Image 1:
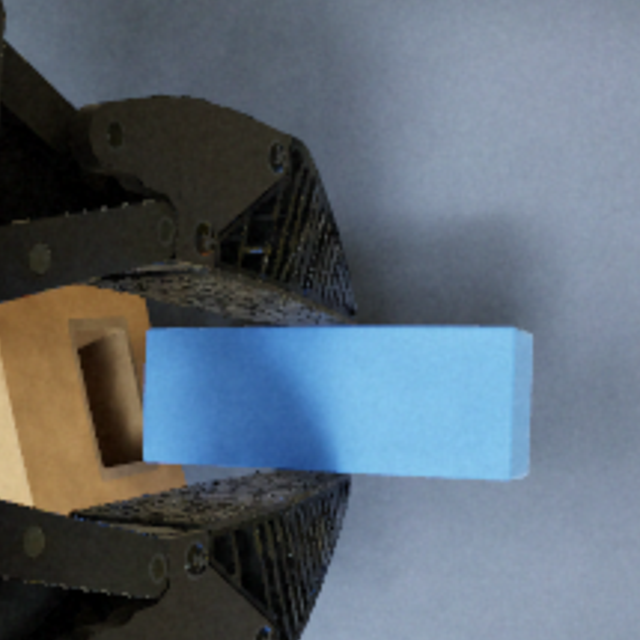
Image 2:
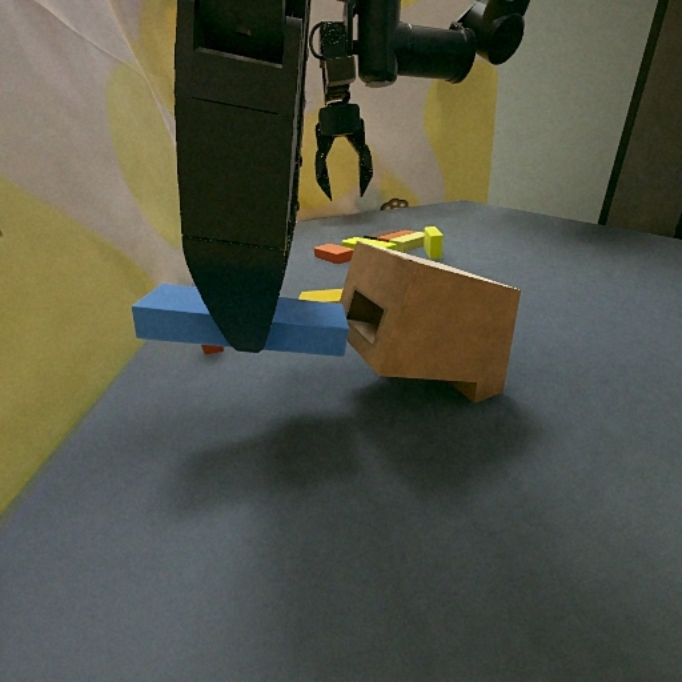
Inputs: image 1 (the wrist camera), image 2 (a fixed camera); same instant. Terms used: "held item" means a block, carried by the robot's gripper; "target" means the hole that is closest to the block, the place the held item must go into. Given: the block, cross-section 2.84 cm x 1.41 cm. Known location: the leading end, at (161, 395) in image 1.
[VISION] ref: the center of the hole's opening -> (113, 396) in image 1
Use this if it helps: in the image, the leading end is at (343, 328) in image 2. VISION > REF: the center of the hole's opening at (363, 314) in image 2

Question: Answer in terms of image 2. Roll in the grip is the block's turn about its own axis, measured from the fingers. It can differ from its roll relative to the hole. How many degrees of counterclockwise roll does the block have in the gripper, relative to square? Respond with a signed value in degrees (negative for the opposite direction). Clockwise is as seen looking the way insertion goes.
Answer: -1

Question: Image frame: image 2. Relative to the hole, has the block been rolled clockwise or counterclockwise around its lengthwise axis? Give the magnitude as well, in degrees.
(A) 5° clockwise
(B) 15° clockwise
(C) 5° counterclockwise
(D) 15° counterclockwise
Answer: A

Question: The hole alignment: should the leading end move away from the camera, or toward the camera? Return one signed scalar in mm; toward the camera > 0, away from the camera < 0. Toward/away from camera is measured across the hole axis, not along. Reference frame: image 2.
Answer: 5

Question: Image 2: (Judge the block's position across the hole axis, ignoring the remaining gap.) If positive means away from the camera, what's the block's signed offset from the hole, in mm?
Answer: +5 mm

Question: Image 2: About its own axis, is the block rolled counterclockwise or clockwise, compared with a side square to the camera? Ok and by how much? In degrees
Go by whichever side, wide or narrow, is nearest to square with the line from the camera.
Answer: Clockwise, 25°

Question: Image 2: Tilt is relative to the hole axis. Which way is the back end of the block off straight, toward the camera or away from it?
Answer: Away from the camera, by 17°.

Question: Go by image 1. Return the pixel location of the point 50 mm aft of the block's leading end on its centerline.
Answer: (362, 399)

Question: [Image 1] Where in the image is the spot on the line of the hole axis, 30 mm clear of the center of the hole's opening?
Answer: (208, 358)

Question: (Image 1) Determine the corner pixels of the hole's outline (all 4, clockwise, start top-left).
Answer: (73, 330), (124, 327), (153, 458), (103, 469)

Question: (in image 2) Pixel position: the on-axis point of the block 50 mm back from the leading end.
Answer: (231, 317)

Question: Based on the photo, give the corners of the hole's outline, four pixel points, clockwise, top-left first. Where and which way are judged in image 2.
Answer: (354, 289), (384, 309), (372, 344), (346, 319)

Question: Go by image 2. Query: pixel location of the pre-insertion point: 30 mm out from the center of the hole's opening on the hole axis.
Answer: (300, 304)

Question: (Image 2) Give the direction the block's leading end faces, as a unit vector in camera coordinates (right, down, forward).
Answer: [0.98, 0.09, 0.15]

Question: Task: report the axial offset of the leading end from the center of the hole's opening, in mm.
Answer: 6 mm

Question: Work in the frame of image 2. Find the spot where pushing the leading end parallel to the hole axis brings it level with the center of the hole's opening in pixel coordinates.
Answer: (355, 330)

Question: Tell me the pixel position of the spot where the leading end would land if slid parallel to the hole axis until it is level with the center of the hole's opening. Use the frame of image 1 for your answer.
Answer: (143, 402)

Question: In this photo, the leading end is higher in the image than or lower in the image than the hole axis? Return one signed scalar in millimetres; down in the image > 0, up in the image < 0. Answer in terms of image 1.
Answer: 4

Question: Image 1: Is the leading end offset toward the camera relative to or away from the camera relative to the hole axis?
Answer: Away

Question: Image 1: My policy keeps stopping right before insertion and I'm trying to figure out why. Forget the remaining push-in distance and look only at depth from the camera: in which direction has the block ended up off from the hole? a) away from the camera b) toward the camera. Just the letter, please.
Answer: a
